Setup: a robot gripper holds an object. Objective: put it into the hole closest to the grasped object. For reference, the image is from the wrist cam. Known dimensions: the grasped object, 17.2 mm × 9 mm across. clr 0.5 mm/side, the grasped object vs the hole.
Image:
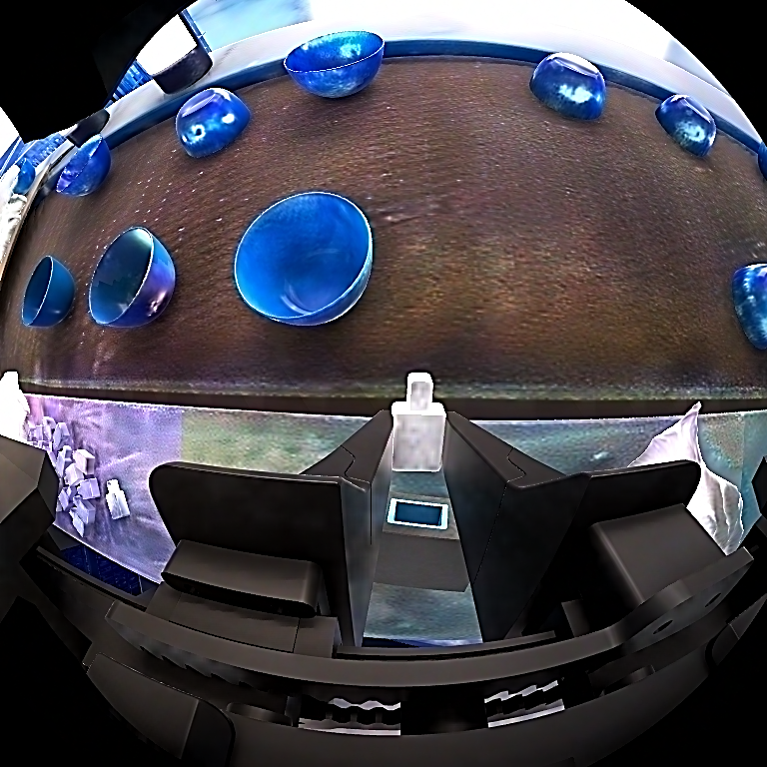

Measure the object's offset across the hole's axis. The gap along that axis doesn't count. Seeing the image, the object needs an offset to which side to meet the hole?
The right

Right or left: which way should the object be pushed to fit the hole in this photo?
It should be pushed to the right.

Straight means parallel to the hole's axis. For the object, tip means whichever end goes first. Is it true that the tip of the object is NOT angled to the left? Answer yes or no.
yes

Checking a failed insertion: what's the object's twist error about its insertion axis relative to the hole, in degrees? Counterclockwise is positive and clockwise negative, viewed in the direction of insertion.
7.2°

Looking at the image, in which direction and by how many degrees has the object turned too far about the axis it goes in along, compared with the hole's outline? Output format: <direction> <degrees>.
counterclockwise 7.2

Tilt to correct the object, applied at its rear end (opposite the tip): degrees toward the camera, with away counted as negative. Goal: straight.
10.9°

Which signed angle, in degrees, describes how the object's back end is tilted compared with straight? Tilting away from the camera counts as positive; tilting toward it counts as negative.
+10.9°

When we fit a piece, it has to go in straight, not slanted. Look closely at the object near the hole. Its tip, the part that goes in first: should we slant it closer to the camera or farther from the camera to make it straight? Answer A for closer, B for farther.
B

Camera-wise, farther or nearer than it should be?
Farther
